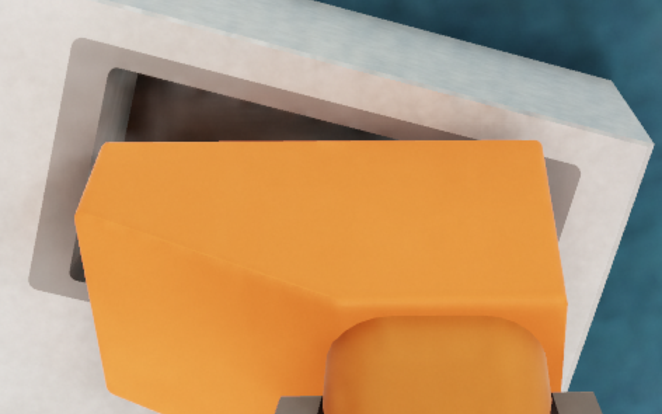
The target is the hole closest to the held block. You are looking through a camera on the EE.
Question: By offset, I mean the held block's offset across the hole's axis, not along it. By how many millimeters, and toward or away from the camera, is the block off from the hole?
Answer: 2.0 mm toward the camera.
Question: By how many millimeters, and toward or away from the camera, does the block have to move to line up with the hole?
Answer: 2.0 mm away from the camera.
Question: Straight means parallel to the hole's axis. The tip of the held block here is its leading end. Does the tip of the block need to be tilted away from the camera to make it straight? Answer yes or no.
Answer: yes
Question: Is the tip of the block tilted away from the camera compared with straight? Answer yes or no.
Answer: no
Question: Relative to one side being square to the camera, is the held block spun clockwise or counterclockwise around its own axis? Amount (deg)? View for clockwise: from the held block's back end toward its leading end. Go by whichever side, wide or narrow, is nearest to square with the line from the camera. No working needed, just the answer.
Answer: Counterclockwise, 7°
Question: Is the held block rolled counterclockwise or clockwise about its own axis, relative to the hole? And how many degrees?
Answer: Counterclockwise, 16°
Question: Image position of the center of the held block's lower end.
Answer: (327, 231)
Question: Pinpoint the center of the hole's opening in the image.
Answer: (302, 227)
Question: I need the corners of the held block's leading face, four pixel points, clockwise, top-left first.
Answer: (100, 140), (542, 138), (532, 313), (130, 316)
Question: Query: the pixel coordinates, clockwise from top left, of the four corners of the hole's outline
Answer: (109, 65), (541, 176), (476, 374), (67, 278)
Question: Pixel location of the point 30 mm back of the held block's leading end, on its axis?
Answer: (314, 360)
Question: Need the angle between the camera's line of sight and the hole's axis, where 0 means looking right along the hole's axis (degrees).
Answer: 21°
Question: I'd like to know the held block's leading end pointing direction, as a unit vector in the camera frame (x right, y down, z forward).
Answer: [-0.01, -0.56, 0.83]
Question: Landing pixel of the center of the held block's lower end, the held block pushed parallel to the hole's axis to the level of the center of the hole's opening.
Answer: (328, 219)
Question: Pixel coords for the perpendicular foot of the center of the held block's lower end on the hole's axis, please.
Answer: (300, 240)
